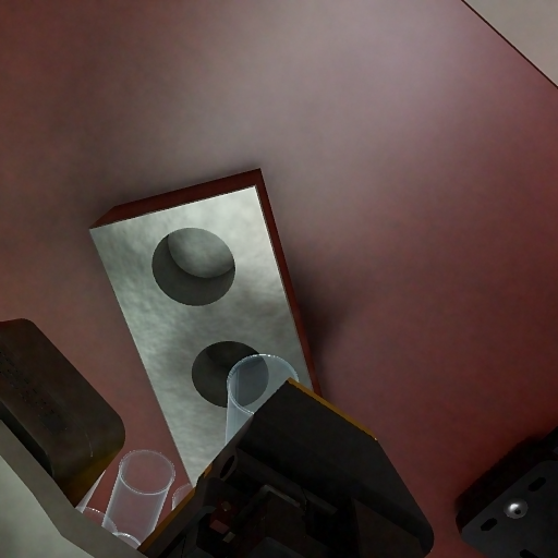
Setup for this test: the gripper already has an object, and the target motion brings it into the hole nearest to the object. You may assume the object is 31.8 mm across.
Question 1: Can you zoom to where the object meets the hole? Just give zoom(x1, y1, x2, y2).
zoom(160, 280, 380, 500)
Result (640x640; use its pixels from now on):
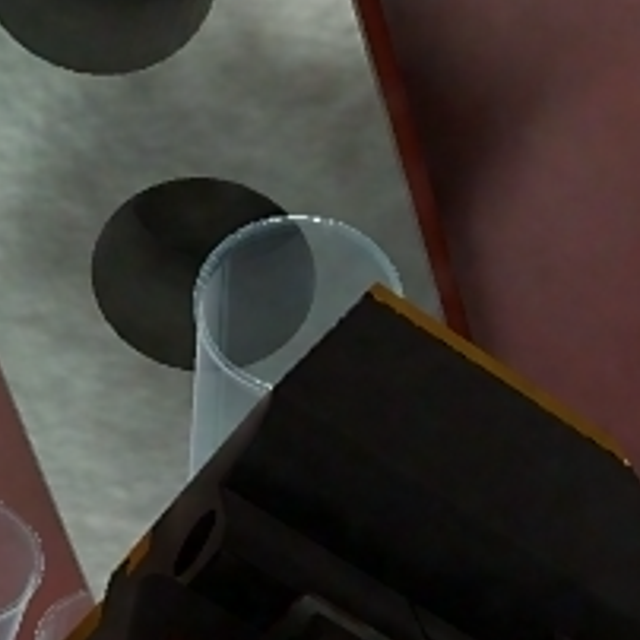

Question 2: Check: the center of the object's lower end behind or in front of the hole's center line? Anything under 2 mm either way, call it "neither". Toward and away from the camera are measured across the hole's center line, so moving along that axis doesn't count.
neither

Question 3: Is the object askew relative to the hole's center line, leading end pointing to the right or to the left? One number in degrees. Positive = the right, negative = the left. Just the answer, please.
0

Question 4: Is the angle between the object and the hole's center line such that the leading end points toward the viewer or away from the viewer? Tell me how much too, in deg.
0 degrees
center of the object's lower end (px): [298, 305]
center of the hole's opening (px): [203, 277]
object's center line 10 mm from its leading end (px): [296, 342]
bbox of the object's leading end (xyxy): [194, 213, 403, 392]
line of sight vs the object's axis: 33 degrees
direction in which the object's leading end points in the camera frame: [0.01, -0.37, 0.93]
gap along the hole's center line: 2.9 mm
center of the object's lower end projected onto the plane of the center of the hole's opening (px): [299, 294]
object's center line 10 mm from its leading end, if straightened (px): [296, 342]
